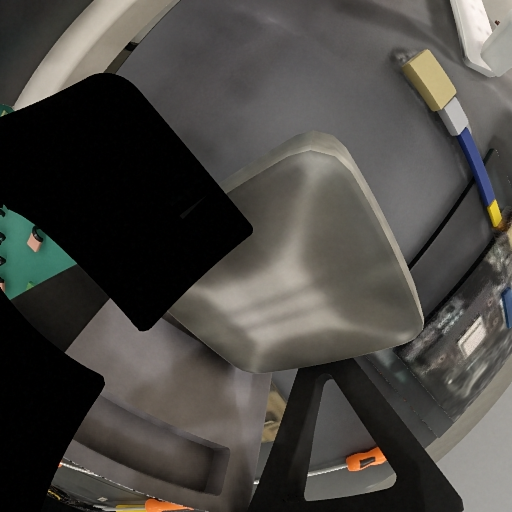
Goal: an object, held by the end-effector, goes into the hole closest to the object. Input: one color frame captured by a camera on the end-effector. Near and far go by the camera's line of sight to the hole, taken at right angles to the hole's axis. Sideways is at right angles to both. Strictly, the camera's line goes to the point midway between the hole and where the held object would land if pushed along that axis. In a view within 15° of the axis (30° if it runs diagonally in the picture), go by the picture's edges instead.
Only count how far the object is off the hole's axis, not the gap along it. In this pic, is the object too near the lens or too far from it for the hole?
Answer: Too near
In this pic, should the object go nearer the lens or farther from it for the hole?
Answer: Farther
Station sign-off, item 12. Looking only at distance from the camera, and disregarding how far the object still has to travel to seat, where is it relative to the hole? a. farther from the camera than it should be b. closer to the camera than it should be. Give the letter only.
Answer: b
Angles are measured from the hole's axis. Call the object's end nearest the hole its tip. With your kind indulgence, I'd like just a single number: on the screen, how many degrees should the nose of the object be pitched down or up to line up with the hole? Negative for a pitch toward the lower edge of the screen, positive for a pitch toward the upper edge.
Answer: -15°
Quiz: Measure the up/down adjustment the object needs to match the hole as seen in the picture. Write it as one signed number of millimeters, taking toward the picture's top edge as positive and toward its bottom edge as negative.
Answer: +2 mm
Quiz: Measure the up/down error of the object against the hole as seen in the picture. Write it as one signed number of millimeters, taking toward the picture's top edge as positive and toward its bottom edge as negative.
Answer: -2 mm
